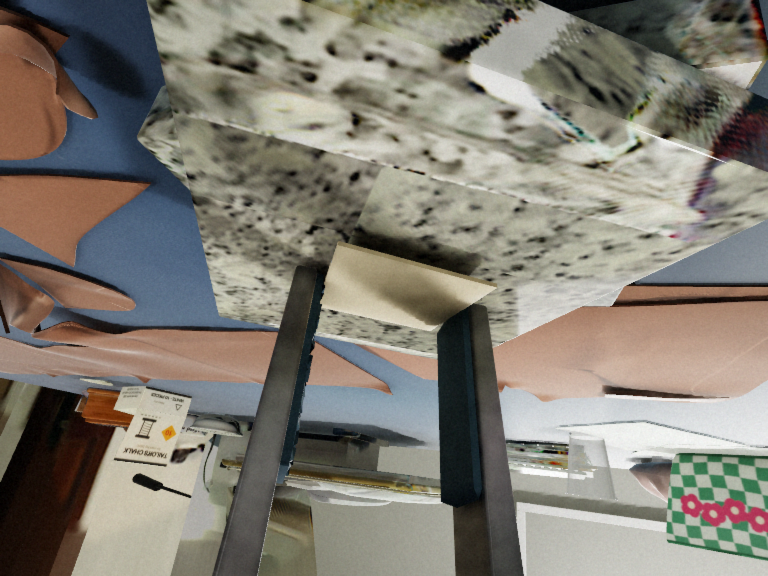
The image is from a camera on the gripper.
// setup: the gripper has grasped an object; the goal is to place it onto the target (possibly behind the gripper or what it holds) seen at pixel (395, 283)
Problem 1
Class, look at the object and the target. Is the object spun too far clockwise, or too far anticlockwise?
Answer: anticlockwise
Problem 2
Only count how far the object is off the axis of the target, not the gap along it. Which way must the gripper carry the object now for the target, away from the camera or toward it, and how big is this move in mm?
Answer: Away from the camera, 1.1 mm.
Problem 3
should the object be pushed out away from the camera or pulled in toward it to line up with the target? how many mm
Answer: pushed out away from the camera, 1.1 mm
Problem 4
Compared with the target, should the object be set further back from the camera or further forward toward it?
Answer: Further back
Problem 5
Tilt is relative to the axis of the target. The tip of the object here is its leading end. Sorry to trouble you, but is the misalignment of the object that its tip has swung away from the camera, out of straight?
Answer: No
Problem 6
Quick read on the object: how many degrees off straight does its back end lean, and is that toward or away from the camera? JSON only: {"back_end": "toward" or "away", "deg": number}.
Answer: {"back_end": "away", "deg": 3}
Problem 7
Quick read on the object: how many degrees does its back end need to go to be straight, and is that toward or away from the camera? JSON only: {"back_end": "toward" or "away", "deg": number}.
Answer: {"back_end": "toward", "deg": 3}
